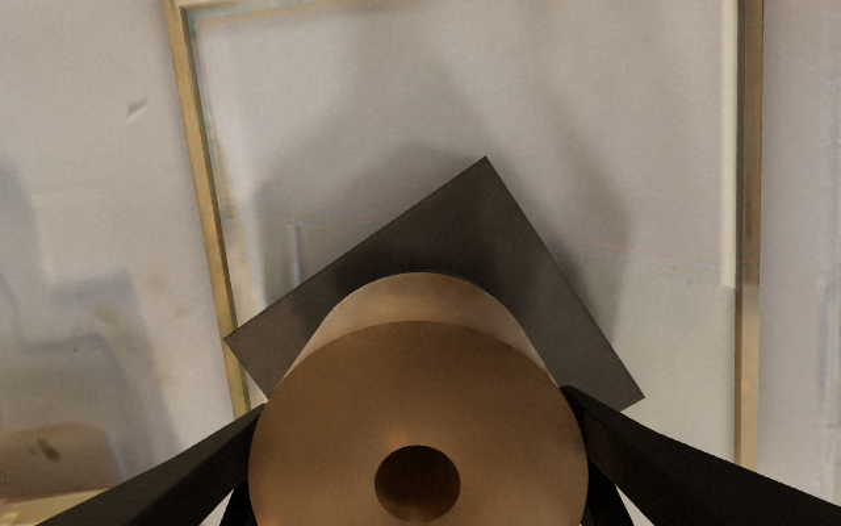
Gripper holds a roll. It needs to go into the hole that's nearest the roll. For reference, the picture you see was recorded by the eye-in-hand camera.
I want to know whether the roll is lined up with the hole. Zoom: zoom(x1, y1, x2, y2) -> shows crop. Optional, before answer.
zoom(230, 110, 620, 500)
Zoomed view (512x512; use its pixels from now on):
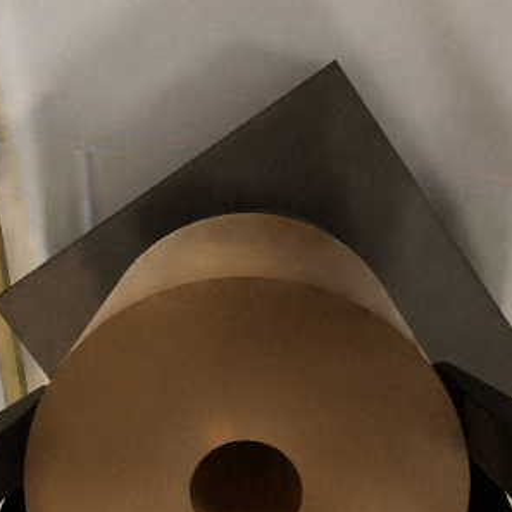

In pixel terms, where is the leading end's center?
(249, 361)

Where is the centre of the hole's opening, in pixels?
(254, 339)

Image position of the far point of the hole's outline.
(229, 458)

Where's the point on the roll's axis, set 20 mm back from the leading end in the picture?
(248, 404)

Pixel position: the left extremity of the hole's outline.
(124, 311)

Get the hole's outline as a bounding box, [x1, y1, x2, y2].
[123, 207, 389, 461]

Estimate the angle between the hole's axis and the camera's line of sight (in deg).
22

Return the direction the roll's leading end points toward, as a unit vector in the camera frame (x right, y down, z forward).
[0.01, -0.17, 0.98]

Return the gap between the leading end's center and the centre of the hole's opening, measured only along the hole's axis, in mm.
23

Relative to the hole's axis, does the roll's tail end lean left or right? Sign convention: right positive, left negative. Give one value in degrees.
4

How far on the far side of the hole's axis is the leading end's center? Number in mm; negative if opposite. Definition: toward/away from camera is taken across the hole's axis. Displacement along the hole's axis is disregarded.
-4

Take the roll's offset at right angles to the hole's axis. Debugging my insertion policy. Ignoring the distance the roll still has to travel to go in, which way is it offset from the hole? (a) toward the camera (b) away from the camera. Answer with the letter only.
a
